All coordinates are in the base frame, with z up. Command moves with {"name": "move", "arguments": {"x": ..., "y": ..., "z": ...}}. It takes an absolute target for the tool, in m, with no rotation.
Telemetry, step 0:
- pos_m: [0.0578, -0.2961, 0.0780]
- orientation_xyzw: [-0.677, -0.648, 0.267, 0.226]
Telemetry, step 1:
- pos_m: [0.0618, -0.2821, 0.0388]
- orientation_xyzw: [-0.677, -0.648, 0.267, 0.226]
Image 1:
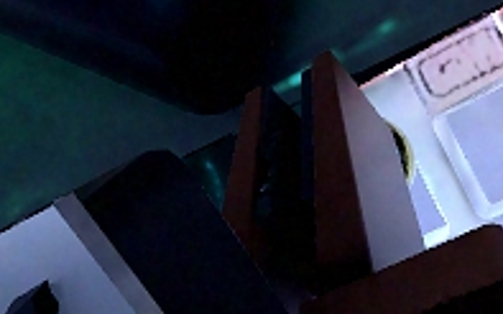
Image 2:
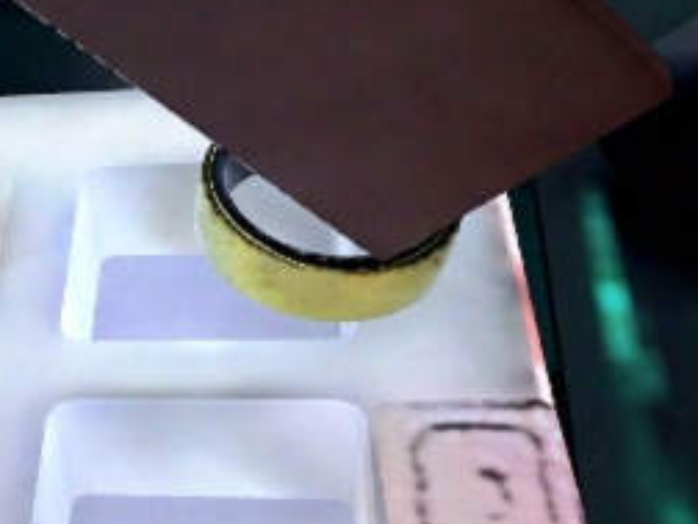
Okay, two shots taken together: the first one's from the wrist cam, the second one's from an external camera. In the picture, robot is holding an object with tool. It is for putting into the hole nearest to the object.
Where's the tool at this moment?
[0.0618, -0.2821, 0.0388]
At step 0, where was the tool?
[0.0578, -0.2961, 0.0780]
